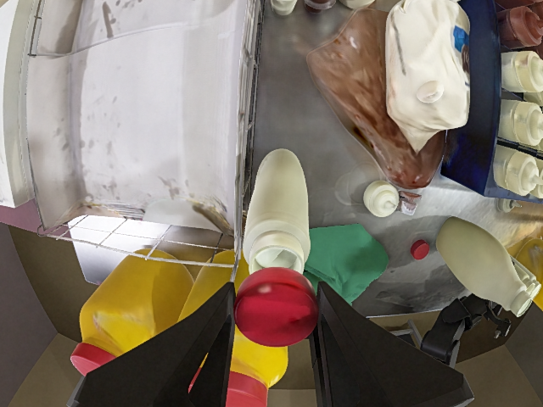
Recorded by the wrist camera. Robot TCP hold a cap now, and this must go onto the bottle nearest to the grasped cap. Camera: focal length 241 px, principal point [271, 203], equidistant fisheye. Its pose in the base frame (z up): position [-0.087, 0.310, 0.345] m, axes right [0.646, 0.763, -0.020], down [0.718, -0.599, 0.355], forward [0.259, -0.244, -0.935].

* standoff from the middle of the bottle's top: 29.9 mm
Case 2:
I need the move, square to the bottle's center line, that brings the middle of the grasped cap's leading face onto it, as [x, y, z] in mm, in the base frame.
[1.6, -1.5, 0.0]
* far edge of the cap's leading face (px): [276, 331]
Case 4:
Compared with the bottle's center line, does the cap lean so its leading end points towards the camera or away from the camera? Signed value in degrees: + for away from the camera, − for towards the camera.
10
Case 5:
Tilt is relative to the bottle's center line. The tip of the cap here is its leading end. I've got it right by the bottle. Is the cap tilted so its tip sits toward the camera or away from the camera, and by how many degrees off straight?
Tip away from the camera, 10°
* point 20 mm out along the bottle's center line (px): [276, 291]
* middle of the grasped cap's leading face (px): [276, 301]
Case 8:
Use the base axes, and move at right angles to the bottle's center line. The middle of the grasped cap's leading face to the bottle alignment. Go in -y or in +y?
-y
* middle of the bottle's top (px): [276, 269]
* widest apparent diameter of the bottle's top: 56 px
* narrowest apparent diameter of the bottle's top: 44 px
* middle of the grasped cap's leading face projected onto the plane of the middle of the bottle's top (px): [276, 266]
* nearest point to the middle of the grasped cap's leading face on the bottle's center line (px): [276, 304]
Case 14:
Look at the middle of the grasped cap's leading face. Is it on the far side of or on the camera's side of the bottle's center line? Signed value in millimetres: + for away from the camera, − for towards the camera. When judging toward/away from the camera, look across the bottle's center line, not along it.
-2.2
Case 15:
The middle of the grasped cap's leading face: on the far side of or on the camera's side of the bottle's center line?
camera's side
